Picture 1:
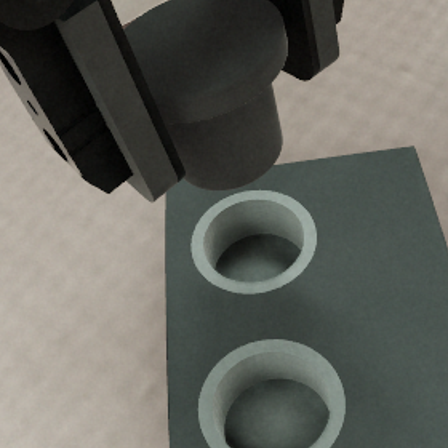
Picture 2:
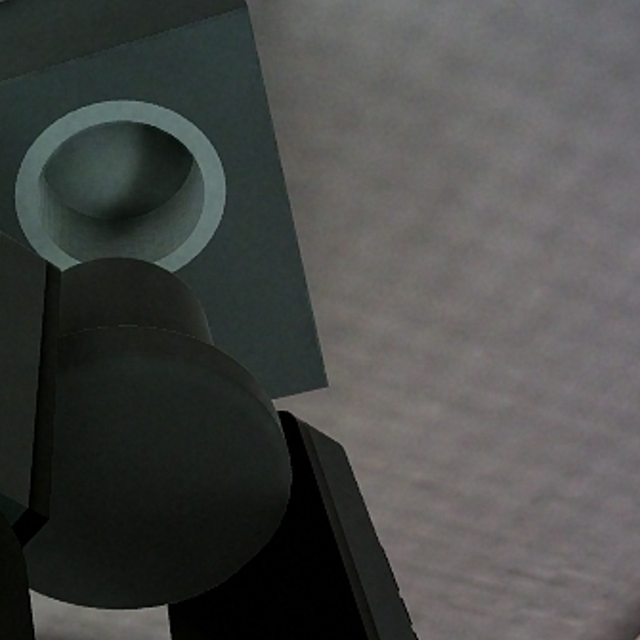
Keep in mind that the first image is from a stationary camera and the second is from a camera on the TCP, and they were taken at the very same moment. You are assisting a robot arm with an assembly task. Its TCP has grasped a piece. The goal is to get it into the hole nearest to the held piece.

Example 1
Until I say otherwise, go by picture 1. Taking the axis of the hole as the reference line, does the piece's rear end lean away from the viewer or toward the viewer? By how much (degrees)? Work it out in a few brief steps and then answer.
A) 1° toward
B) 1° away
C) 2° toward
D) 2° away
Leading end at [229, 151]
20 mm back along its center line: [202, 71]
If it were straight, that would be at [212, 71]
The difference has a component of 2.4 px away from the viewer
At about 3.61 px/mm, that's 2.4 / 3.61 = 0.7 mm
Its rear end leans asin(0.7 / 20) = 2° that way, so its leading end points toward the viewer
Answer: D
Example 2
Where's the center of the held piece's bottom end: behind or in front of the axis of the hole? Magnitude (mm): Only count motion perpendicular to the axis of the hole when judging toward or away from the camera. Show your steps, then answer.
Picture 1: leading end at [229, 151], hole at [253, 239]
Picture 2: leading end at [113, 334], hole at [120, 199]
Let g be the gap along the axis, d the offset away from picture 1's camera, and s the offset to the right in picture 1
s ≈ -1.0 mm
In picture 1 it looks 17.3 mm out along the axis: 0.59 g + 0.81 d = 17.3
In picture 2 it looks -2.0 mm across the axis (right is positive): 0.95 d + 0.3 s = -2.0
Solving: g = 31.8 mm, d = -1.8 mm
Answer: in front, 1.8 mm
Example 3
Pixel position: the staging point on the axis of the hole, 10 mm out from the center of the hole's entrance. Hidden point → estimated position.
[247, 212]
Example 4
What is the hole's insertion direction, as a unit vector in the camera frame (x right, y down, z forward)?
[0.09, 0.61, 0.79]
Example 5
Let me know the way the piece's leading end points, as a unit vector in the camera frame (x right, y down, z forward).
[0.18, 0.61, 0.77]
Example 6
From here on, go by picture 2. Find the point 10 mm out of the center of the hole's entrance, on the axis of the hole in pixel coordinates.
[123, 236]
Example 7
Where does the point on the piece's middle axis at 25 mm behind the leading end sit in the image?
[123, 478]
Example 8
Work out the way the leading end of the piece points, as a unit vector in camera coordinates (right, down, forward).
[0.00, -0.53, 0.85]
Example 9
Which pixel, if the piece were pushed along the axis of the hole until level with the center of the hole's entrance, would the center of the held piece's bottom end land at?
[106, 197]
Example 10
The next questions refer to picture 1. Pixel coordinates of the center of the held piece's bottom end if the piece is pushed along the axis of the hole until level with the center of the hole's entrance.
[250, 245]
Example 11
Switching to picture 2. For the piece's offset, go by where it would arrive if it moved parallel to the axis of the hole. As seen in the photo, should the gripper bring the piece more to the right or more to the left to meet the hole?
It should bring it more to the right.
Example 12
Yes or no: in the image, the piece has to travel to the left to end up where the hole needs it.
No
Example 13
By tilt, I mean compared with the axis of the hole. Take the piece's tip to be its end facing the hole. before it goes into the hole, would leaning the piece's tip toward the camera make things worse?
no
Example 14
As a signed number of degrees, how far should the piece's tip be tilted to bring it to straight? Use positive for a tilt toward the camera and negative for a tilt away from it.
+5°
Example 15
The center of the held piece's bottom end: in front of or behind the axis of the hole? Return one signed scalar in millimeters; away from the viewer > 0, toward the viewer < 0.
-0.4
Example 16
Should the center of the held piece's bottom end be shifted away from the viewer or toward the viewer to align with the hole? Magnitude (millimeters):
away, 0.4 mm
